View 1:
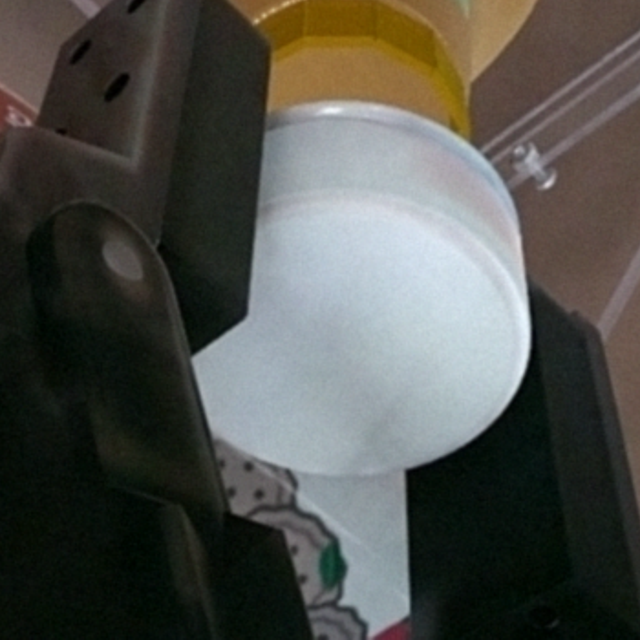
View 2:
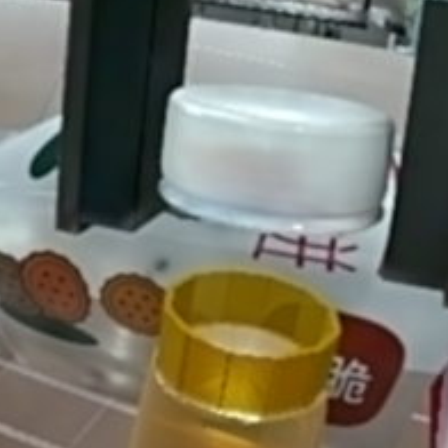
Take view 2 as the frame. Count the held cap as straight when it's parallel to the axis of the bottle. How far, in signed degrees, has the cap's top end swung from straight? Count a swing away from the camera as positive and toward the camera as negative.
+5°
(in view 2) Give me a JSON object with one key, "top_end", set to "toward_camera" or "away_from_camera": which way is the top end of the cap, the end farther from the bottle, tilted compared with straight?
{"top_end": "away_from_camera"}
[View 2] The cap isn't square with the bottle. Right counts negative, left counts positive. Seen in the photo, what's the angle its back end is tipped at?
3°
